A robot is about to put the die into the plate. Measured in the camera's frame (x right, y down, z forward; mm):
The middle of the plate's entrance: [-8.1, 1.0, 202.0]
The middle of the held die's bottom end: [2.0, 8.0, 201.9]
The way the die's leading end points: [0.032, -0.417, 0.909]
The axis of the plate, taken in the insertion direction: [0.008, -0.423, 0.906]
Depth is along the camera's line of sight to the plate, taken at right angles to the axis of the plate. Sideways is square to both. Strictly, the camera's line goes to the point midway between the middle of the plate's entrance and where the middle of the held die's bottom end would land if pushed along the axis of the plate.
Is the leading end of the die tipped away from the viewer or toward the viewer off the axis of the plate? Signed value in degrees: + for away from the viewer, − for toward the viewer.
0
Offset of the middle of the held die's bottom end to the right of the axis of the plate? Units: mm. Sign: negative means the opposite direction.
10.4
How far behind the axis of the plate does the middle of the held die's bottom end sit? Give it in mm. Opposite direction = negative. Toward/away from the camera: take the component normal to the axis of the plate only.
5.8
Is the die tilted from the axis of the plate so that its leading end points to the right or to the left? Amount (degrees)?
Right, 1 degree
